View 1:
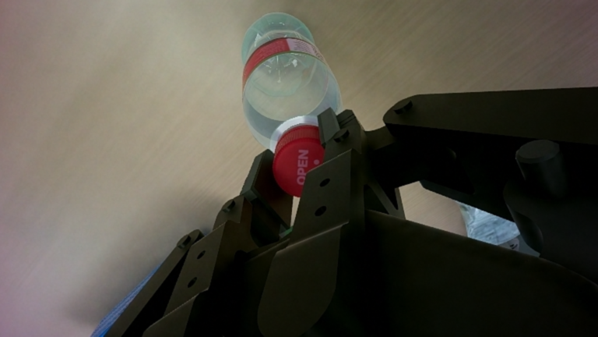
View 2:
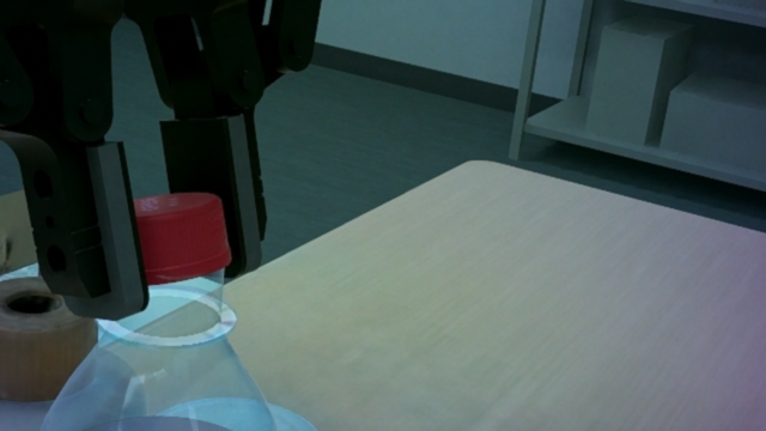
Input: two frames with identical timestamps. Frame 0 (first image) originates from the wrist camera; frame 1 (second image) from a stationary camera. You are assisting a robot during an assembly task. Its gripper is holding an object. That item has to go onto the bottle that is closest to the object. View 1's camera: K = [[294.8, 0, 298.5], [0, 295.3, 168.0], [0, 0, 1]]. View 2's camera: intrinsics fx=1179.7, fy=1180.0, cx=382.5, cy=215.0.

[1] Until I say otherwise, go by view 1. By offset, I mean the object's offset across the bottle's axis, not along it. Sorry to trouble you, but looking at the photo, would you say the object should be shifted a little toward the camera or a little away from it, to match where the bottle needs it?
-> away
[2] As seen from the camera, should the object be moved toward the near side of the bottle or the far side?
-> far
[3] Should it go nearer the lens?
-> No
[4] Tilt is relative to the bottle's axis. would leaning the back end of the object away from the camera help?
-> yes
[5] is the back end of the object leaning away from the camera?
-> no
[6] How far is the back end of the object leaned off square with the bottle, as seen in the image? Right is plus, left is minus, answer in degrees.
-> -6°
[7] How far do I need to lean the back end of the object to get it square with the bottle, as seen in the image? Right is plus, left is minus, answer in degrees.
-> 6°
